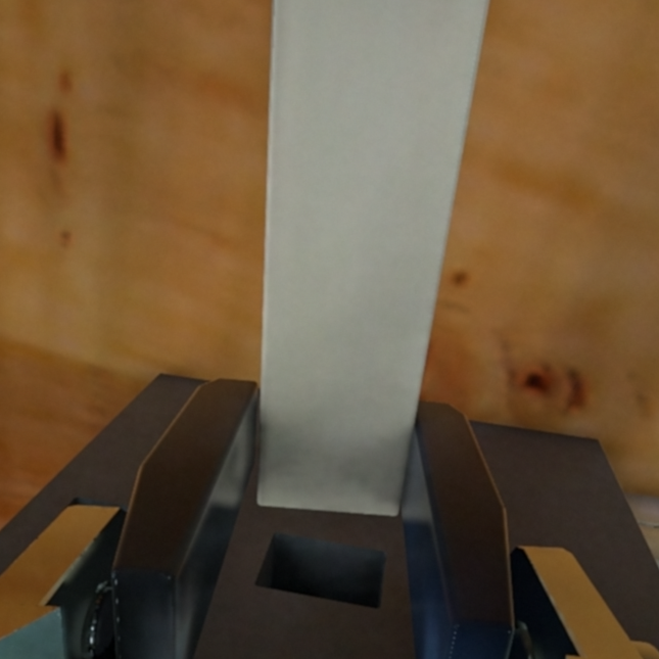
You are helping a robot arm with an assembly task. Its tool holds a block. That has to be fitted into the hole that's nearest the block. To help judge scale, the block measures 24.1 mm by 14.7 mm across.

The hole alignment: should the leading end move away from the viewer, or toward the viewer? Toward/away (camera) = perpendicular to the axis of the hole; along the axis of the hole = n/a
away
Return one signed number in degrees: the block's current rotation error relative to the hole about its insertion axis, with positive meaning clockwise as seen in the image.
-8
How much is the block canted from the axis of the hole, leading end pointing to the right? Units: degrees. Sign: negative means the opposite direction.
0
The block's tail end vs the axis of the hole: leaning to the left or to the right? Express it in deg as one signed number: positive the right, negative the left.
0
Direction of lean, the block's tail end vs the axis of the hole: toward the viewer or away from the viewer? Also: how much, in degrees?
0°
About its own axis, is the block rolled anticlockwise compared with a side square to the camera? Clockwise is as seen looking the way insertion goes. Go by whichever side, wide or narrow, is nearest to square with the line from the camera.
yes
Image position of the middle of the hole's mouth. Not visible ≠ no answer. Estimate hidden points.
(323, 568)
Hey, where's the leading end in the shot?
(328, 485)
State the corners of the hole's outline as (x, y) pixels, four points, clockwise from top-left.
(274, 532), (386, 551), (380, 609), (253, 585)
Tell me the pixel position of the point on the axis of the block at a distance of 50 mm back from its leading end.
(358, 199)
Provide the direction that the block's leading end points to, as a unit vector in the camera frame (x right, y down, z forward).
[-0.09, 0.88, 0.46]
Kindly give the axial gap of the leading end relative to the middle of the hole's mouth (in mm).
23.6 mm
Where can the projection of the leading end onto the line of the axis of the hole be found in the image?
(332, 474)
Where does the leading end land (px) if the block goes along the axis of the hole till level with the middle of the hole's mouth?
(319, 580)
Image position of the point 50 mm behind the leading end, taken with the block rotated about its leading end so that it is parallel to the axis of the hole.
(356, 199)
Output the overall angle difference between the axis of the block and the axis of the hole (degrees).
0°
